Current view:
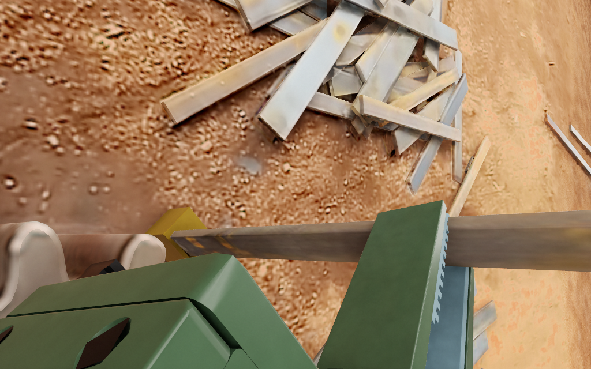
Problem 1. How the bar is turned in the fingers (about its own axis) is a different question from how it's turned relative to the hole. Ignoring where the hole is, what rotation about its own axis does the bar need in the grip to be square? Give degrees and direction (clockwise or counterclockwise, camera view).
9° clockwise

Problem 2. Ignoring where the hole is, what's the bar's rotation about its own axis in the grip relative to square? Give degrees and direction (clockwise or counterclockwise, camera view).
9° counterclockwise

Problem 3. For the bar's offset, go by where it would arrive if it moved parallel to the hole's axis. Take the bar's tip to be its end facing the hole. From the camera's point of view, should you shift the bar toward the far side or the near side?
The far side

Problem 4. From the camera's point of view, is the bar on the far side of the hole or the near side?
The near side

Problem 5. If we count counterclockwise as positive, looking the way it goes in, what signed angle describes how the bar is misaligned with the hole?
6°

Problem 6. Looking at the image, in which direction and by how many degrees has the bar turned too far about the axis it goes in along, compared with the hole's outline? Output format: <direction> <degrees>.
counterclockwise 6

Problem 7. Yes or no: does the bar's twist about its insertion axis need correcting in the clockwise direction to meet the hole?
Yes

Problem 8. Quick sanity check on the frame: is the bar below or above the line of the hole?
Above

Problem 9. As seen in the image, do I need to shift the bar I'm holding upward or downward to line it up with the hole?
downward

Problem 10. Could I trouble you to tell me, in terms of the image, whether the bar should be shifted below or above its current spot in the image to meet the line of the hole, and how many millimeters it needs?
Below, 1.6 mm
